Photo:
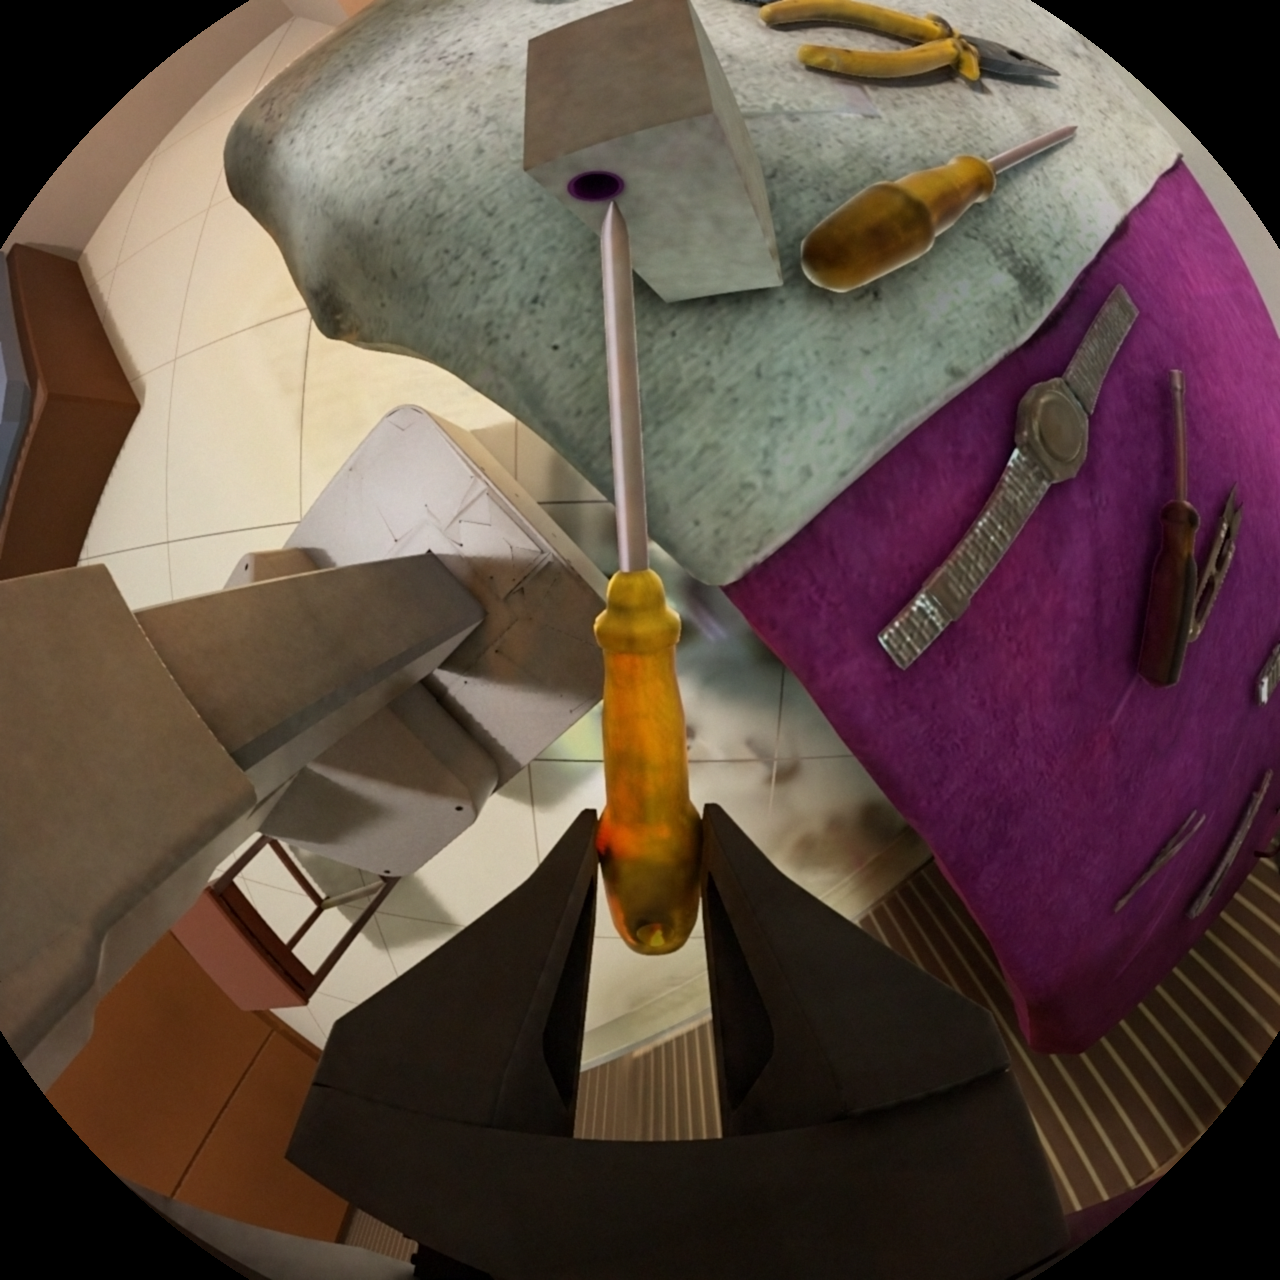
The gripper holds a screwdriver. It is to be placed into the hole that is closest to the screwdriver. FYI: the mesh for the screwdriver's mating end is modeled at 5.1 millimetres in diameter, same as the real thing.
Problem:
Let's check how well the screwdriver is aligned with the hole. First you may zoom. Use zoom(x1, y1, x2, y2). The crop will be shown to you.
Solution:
zoom(530, 130, 710, 310)
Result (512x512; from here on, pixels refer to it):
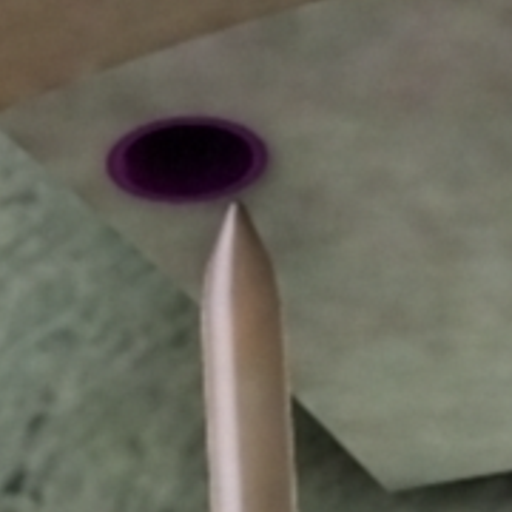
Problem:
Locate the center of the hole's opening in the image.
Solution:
(187, 161)
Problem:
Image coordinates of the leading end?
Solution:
(236, 206)
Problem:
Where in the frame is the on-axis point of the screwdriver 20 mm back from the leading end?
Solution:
(250, 465)
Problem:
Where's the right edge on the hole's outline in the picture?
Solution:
(254, 156)
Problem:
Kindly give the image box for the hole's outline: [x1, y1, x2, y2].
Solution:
[120, 124, 254, 196]
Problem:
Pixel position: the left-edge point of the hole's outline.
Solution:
(120, 167)
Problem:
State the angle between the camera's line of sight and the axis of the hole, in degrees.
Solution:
51.9°
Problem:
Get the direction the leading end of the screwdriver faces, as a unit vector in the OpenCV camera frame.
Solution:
[-0.05, -0.96, -0.29]
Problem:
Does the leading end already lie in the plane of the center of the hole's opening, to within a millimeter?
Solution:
No
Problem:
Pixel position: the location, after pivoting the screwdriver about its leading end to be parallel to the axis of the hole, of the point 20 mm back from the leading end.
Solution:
(255, 455)
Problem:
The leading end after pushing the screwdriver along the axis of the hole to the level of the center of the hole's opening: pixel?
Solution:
(233, 161)
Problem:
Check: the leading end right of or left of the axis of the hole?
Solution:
Right
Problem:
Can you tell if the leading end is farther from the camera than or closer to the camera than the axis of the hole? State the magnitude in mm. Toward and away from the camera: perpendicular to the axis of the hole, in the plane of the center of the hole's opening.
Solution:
Farther, 0.4 mm
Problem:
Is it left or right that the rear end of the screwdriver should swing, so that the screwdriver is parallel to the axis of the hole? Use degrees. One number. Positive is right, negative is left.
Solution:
0.8
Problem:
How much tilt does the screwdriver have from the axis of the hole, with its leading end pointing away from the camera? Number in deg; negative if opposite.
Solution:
-4.3
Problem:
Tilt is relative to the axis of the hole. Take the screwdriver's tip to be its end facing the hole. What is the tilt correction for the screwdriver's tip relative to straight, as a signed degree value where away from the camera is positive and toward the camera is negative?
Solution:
+4.3°
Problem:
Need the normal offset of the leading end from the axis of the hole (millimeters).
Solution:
3.0 mm
